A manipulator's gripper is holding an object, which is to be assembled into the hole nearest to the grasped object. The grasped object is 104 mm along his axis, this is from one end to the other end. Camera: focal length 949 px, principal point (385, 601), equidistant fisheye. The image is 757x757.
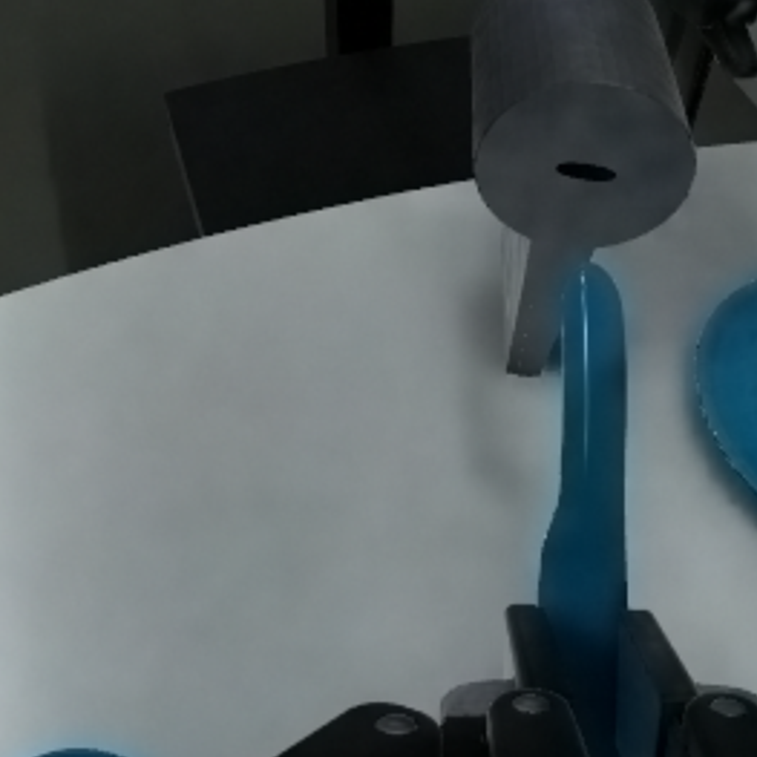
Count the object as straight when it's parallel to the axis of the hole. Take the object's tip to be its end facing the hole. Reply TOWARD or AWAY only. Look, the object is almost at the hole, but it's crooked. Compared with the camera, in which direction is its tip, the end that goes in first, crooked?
TOWARD
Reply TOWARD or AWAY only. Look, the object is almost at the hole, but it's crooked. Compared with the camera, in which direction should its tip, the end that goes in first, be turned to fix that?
AWAY
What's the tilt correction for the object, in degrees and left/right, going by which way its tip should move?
5° left
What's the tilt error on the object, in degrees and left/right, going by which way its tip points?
5° right
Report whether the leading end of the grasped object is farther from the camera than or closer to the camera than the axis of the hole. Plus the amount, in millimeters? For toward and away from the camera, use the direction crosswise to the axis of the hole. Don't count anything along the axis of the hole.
Closer, 5.1 mm
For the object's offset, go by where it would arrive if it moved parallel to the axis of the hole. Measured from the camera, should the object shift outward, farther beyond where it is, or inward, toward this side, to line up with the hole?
Outward
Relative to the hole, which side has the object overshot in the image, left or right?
Left
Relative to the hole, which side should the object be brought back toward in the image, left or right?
Right
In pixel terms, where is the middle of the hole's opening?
(586, 171)
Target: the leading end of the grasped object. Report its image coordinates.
(591, 264)
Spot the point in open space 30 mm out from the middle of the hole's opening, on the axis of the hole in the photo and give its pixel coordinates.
(599, 269)
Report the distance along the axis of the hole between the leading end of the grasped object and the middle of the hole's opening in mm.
33.7 mm
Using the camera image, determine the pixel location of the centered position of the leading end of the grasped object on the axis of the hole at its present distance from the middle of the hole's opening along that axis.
(600, 282)
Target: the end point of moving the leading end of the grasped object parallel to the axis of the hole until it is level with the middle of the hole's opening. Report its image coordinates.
(576, 154)
